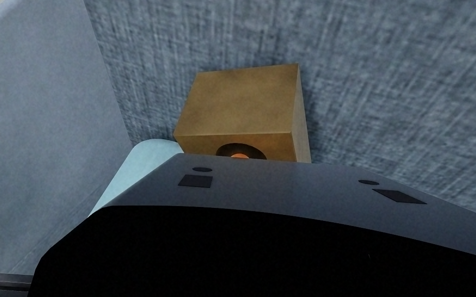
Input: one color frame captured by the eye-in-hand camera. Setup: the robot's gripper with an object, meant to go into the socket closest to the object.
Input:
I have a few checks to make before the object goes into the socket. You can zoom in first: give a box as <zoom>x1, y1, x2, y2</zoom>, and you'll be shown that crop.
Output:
<zoom>200, 110, 300, 210</zoom>
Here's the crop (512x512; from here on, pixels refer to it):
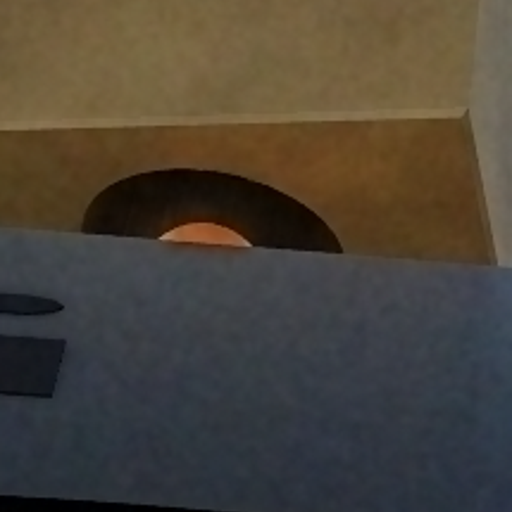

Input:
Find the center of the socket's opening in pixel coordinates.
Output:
(212, 252)

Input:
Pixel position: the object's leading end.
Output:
(207, 233)

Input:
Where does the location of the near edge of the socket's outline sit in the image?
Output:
(229, 174)

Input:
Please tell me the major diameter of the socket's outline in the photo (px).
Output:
267 px

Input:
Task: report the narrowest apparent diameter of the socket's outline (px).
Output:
150 px

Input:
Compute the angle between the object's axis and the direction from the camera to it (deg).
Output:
54 degrees

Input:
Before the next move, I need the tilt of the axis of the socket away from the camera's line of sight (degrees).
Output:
56 degrees

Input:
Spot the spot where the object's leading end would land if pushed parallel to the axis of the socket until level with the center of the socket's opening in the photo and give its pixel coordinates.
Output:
(210, 222)

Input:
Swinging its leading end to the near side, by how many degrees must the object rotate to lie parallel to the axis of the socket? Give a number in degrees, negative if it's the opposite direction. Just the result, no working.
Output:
+1

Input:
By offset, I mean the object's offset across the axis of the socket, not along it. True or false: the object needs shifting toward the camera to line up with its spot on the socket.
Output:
False

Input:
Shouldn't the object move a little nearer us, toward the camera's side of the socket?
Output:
No
